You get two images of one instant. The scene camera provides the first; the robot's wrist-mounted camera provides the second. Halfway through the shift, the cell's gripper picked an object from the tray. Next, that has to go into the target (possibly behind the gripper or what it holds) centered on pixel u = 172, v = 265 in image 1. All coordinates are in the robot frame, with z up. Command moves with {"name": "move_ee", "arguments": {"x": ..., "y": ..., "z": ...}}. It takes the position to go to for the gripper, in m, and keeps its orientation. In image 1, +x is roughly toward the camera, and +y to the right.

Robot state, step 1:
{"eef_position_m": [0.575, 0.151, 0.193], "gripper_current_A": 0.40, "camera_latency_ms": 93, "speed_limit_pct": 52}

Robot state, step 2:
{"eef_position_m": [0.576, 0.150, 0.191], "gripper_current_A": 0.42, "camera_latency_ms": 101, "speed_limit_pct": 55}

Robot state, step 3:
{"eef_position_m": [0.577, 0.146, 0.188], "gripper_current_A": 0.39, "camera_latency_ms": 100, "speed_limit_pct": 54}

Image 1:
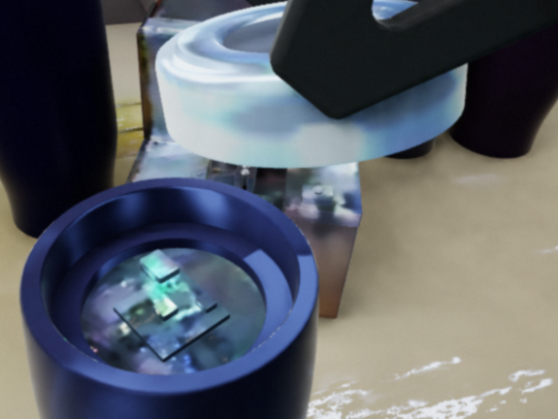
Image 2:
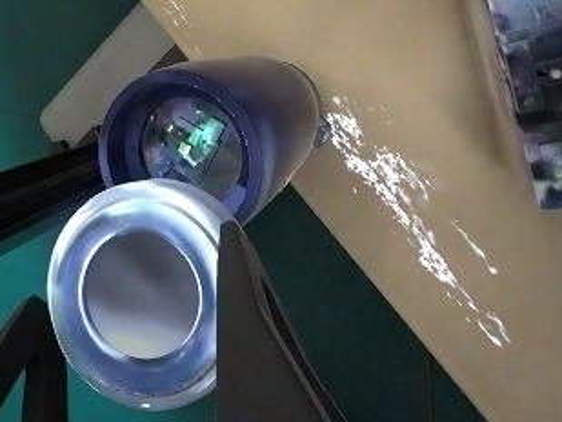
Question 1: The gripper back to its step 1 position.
{"name": "move_ee", "arguments": {"x": 0.575, "y": 0.151, "z": 0.193}}
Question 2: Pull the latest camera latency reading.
100 ms
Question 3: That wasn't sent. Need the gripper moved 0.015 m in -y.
{"name": "move_ee", "arguments": {"x": 0.577, "y": 0.131, "z": 0.188}}
